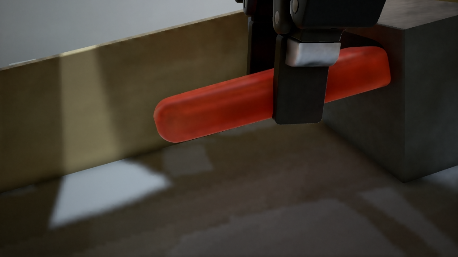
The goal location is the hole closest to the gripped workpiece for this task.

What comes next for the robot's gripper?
Roll the gripped workpiece 13 deg clockwise, as seen from its back end. Move the gripped workpiece 5.6 mm up in the image and 3.5 mm farther from the camera. Then guide it straight in.

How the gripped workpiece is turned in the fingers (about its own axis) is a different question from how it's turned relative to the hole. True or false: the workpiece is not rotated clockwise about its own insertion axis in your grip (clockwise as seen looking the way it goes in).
True

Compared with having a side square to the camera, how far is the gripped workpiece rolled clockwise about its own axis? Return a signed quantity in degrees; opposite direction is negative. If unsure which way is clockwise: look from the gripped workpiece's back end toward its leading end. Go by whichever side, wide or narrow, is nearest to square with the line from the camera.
9
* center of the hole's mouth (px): [358, 55]
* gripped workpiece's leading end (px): [364, 65]
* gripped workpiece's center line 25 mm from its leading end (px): [318, 78]
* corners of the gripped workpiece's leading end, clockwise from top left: [339, 47], [387, 44], [393, 87], [345, 81]
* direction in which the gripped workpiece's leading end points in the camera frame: [0.95, -0.28, 0.14]
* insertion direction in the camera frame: [0.95, -0.28, 0.14]
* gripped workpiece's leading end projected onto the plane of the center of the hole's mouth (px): [364, 65]
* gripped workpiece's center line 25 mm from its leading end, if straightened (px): [318, 78]
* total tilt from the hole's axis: 0 deg
